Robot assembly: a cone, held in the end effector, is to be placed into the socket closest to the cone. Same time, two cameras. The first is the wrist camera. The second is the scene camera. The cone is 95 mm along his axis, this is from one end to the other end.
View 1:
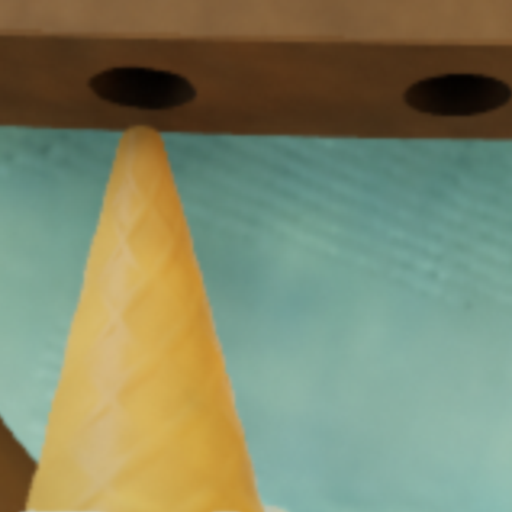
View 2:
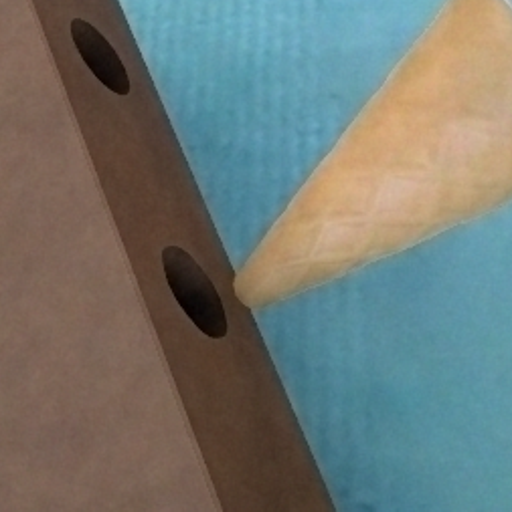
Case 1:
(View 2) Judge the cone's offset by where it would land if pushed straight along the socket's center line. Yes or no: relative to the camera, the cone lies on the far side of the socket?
Yes
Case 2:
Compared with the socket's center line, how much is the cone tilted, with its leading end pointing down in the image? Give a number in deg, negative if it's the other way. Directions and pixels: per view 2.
6
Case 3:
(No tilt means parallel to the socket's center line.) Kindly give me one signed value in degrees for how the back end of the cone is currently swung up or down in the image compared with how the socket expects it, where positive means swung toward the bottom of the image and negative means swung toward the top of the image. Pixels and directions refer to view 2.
-6°
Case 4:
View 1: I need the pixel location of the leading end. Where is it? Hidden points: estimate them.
(140, 127)
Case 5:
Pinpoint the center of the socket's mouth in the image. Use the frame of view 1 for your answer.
(142, 89)
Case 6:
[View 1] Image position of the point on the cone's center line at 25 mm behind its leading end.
(142, 305)
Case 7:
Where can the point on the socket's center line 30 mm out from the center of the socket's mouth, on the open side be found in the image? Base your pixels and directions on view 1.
(120, 313)
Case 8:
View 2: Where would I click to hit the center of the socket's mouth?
(194, 291)
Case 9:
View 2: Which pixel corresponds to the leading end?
(240, 298)
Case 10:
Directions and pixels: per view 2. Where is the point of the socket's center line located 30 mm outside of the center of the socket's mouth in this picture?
(382, 176)
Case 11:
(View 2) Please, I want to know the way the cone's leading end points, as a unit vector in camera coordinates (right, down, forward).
[-0.70, 0.64, 0.31]
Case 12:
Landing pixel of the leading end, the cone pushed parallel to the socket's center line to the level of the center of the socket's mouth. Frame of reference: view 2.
(225, 307)
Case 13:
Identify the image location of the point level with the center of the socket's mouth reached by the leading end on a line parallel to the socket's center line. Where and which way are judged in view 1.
(142, 110)
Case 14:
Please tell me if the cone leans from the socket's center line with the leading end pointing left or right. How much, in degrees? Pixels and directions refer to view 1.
6° left
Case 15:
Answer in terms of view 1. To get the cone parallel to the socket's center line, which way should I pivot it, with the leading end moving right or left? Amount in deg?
6° right
